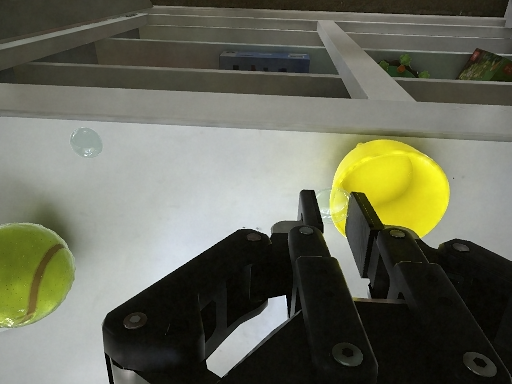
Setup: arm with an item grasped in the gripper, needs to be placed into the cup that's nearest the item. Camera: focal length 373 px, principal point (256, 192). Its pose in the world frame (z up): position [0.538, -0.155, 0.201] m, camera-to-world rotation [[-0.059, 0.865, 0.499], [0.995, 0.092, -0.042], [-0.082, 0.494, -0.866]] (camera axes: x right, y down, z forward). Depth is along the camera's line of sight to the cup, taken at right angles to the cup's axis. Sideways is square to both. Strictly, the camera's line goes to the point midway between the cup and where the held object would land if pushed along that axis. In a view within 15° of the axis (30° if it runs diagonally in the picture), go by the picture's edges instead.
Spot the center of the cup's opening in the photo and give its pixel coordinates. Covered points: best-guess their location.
(388, 203)
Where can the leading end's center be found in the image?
(330, 201)
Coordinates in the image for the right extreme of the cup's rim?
(445, 187)
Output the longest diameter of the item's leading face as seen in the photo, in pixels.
42 px
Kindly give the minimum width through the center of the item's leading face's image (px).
32 px
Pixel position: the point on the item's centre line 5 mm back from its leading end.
(331, 208)
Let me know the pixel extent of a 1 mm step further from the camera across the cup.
1.7
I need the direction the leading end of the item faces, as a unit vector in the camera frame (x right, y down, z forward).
[0.05, -0.60, 0.80]
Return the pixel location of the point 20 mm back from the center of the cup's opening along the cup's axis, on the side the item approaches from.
(398, 226)
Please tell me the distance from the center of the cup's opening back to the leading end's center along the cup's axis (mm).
17.5 mm
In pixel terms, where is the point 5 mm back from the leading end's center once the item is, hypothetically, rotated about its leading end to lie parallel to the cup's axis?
(331, 207)
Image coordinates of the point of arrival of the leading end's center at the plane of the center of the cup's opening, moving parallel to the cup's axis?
(326, 183)
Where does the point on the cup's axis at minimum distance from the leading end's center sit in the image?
(397, 223)
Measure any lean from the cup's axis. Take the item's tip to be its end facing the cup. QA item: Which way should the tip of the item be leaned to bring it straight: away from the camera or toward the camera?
The tip should be leaned 7° away from the camera.
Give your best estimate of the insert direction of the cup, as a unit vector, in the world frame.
[0.00, 0.00, -1.00]
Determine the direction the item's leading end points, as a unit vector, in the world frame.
[-0.12, -0.04, -0.99]
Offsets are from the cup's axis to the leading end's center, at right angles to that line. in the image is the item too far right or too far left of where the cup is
too far left
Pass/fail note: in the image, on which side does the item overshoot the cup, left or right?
Left
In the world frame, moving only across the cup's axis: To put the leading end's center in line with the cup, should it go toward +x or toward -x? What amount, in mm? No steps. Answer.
+x, 8.3 mm
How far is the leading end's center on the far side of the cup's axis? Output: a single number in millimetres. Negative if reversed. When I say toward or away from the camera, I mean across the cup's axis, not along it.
-21.3
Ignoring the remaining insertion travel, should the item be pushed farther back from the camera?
Yes.
